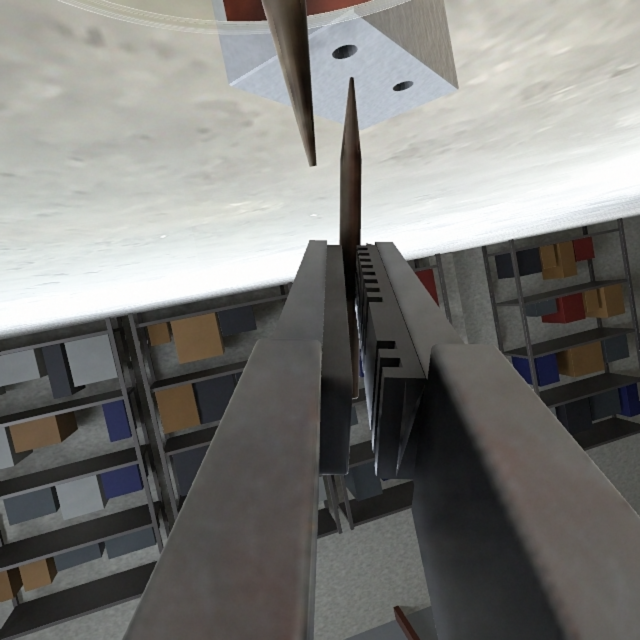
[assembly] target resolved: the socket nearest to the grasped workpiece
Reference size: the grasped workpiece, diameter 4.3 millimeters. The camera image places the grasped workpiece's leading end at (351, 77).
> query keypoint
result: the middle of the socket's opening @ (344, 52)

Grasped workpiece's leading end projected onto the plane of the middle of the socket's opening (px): (345, 43)
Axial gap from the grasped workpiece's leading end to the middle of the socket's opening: 6.8 mm

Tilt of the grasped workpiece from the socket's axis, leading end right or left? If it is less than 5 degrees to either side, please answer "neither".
Right

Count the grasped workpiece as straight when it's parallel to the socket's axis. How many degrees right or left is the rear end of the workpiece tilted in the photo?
11° left.
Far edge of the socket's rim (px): (345, 58)
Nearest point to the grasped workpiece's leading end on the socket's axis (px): (351, 85)
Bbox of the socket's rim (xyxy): [332, 44, 357, 59]
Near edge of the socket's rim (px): (343, 45)

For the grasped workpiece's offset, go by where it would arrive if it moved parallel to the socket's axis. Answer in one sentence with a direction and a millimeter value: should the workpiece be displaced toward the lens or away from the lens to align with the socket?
It should be displaced 3.4 mm away from the lens.
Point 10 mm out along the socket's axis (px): (353, 100)
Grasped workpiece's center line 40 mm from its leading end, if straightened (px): (388, 274)
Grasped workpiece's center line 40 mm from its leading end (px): (349, 277)
